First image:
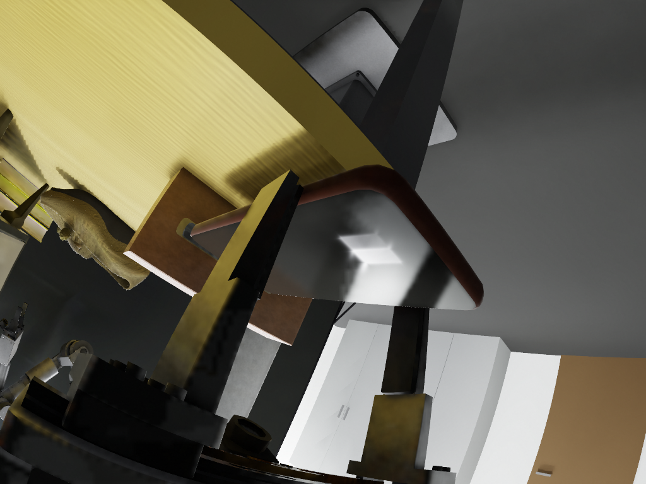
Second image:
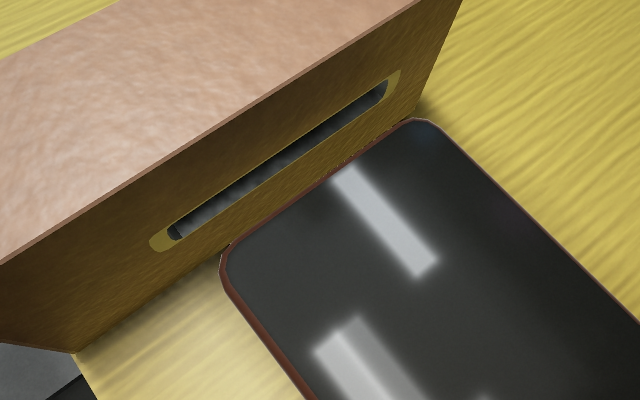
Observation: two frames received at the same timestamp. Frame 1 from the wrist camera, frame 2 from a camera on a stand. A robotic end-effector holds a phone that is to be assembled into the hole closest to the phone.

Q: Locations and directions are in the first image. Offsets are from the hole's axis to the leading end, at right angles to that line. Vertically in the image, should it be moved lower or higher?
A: Higher
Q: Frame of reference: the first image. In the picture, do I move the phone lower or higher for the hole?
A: Move it higher in the picture.
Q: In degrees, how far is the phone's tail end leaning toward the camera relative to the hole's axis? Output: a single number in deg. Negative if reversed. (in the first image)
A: 0
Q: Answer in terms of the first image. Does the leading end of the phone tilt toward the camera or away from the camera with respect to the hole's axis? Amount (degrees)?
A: 0 degrees
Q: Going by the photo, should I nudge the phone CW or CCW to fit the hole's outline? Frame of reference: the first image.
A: Nudge it 2° CCW.
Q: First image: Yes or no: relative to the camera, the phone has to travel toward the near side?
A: No
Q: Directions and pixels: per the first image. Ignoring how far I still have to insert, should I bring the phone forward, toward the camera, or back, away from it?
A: I should bring it back.
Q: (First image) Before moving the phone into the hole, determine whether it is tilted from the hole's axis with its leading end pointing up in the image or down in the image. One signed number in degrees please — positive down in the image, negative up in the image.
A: 0
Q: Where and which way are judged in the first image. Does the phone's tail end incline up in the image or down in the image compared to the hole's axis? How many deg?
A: 0 degrees
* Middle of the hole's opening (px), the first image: [229, 258]
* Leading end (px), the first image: [232, 261]
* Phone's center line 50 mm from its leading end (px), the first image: [270, 260]
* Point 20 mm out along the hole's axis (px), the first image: [241, 257]
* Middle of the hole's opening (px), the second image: [287, 156]
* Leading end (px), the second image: [320, 180]
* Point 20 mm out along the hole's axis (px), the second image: [332, 208]
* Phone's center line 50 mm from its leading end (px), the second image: [452, 329]
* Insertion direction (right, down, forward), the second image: [-0.63, -0.73, 0.26]
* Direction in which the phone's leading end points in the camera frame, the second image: [-0.64, -0.73, 0.26]
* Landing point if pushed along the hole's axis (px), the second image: [290, 147]
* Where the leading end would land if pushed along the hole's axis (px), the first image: [225, 262]
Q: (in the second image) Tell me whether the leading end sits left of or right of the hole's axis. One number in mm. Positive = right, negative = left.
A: 2.4
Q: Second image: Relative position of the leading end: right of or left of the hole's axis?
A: Right
